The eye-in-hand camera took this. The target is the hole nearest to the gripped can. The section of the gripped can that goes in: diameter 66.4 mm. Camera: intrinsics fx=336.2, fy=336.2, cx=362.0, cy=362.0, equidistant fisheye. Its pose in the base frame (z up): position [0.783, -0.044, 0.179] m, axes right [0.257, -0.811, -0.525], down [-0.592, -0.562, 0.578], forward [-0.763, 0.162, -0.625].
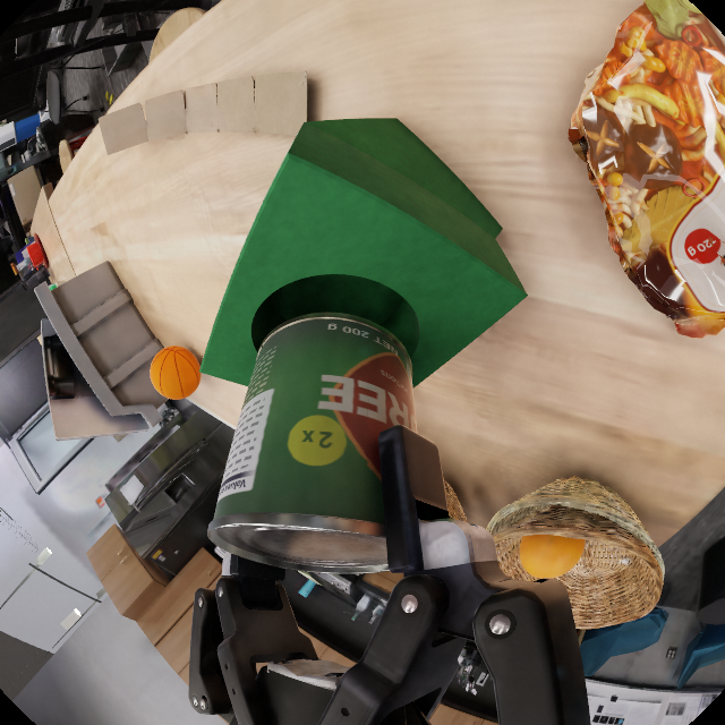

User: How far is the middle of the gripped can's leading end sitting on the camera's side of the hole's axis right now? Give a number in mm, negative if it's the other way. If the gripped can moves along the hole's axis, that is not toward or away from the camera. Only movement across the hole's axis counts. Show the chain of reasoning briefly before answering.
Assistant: Leading end at x=333, y=374, hole at x=335, y=341
Gap along the axis ≈ 7.8 mm
Pushed straight in, it lands at x=333, y=359
Its miss has a component of 18.2 px farther from the camera
Scale that way ≈ 1.49 px/mm
Offset = 18.2 / 1.49 = 12.2 mm
So: -12.2
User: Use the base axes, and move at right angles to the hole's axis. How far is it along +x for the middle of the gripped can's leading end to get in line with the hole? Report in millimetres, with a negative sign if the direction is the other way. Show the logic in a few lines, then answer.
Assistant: Move right ≈ 0.7 mm, along [0.19, -0.80, -0.57]
Move farther from the camera ≈ -12.2 mm, along [-0.98, -0.15, -0.11]
x: 0.7 × 0.19 + -12.2 × -0.98 = 12.1 mm
So: 12.1
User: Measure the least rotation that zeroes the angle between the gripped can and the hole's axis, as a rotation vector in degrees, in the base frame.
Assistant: [5, -5, -4]
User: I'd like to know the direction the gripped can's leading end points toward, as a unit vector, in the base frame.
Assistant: [-0.11, 0.50, -0.86]
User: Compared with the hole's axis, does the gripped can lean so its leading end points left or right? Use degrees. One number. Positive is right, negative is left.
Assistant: 4
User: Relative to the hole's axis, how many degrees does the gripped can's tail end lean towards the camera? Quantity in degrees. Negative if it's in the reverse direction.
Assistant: 7
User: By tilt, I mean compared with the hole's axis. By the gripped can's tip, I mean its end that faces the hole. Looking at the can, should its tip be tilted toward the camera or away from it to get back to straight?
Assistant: toward
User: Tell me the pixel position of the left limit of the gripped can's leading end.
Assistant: x=257, y=369
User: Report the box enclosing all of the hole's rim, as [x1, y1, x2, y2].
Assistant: [251, 274, 419, 387]
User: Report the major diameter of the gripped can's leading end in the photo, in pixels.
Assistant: 155
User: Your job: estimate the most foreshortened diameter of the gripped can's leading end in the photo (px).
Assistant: 107
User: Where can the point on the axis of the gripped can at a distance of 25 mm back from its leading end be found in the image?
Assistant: x=328, y=423
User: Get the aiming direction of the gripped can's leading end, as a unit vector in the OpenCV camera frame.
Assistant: [0.02, -0.71, 0.70]
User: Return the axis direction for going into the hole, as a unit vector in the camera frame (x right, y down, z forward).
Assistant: [-0.04, -0.80, 0.60]
